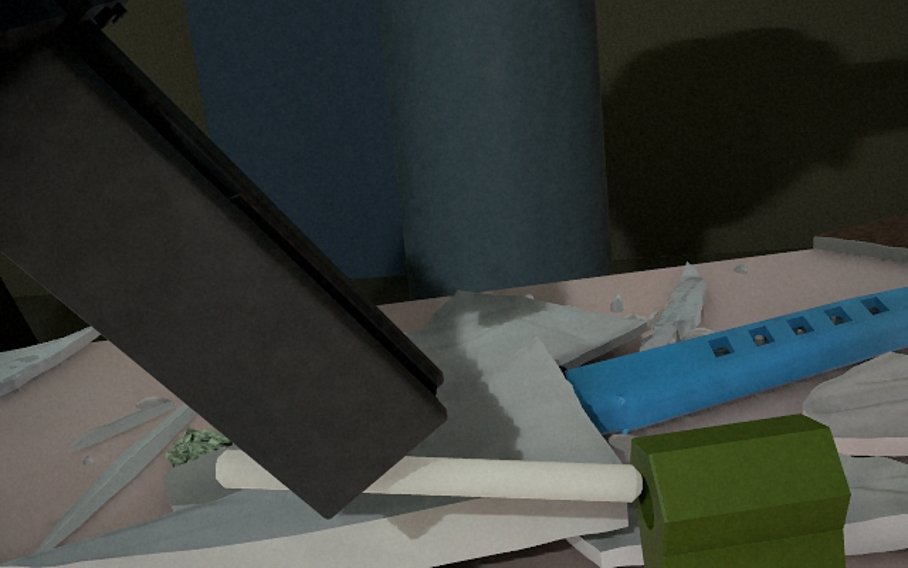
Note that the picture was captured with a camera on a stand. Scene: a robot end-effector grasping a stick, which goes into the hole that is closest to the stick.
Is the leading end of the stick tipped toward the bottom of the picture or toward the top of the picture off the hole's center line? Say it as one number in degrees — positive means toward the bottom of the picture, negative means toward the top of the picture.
10.2

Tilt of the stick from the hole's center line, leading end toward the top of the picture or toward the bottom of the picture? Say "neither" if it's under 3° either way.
Down
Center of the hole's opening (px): [645, 501]
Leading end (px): [639, 483]
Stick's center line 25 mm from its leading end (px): [510, 479]
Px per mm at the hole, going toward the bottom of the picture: 5.4

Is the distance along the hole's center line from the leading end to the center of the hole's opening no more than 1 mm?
Yes
